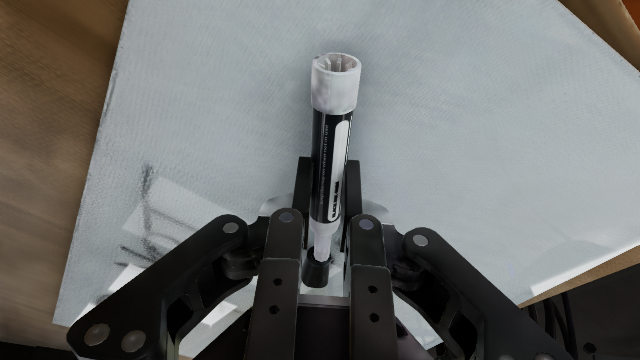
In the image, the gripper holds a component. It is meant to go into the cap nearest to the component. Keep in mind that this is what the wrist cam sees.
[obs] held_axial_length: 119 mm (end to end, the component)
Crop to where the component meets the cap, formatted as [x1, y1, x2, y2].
[280, 200, 380, 300]
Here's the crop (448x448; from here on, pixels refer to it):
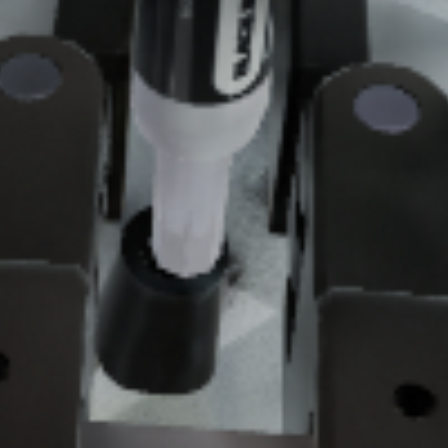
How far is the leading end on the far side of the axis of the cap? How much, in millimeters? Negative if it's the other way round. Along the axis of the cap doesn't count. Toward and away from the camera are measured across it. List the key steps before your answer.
Leading end at [186, 248], cap at [175, 247]
Gap along the axis ≈ 10.0 mm
Pushed straight in, it lands at [175, 292]
Its miss has a component of 43.0 px towards the camera
Scale that way ≈ 6.11 px/mm
Offset = 43.0 / 6.11 = 7.0 mm
Final answer: -7.0
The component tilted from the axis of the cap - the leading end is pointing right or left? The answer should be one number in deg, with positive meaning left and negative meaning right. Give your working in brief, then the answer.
Leading end at [186, 248]
30 mm back along its center line: [198, 98]
If it were straight, that would be at [224, 100]
The difference has a component of 25.8 px left
At about 8.47 px/mm, that's 25.8 / 8.47 = 3.0 mm
Its rear end leans asin(3.0 / 30) = 6° that way, so its leading end points right
Final answer: -6
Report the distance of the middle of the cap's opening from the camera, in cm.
23.5 cm
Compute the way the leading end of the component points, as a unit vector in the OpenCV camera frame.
[-0.04, 0.73, 0.68]
